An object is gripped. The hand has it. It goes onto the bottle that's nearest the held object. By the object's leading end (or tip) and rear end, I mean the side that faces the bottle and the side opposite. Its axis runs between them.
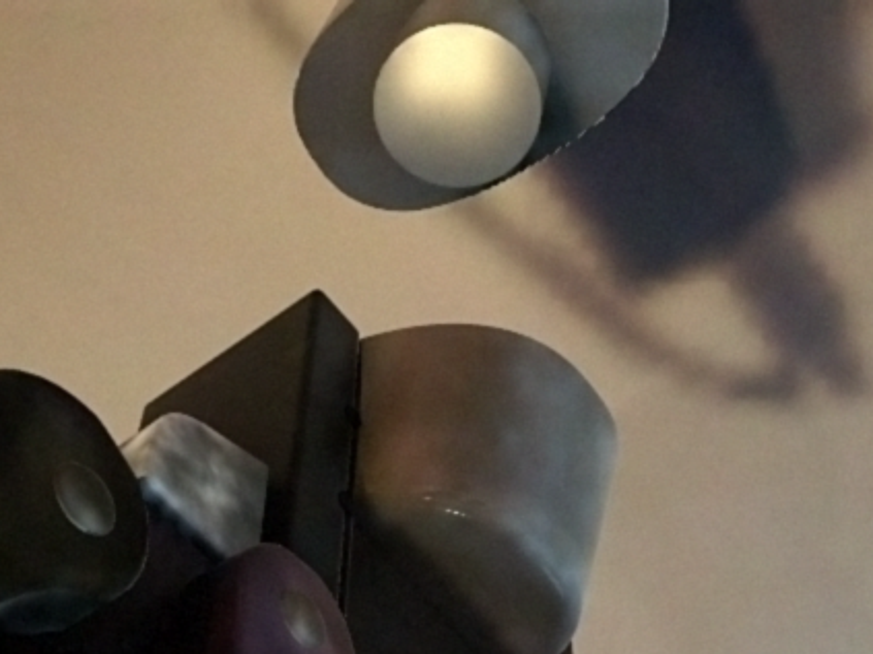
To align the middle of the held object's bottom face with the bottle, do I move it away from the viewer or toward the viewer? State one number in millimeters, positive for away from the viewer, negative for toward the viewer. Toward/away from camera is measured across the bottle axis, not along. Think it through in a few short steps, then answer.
Leading end at (390, 461), bottle at (456, 108)
Gap along the axis ≈ 37.1 mm
Pushed straight on, it lands at (440, 286)
Its miss has a component of 175.5 px away from the viewer
Scale that way ≈ 8.4 px/mm
Offset = 175.5 / 8.4 = 20.9 mm
Final answer: -20.9
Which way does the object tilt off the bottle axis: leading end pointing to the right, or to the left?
Right
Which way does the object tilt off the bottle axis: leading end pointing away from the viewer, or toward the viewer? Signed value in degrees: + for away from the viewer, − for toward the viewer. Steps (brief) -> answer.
If it were straight, the object would be seen about 34° from end-on
It's seen about 48° from end-on
Its rear end leans 48 - 34 = 14° away from the viewer, so its leading end points toward the viewer
Final answer: -14
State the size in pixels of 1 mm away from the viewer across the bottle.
9.1
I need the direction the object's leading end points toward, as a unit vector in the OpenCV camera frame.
[0.29, -0.71, 0.64]
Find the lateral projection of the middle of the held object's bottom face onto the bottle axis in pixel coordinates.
(405, 258)
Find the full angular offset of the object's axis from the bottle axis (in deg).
14
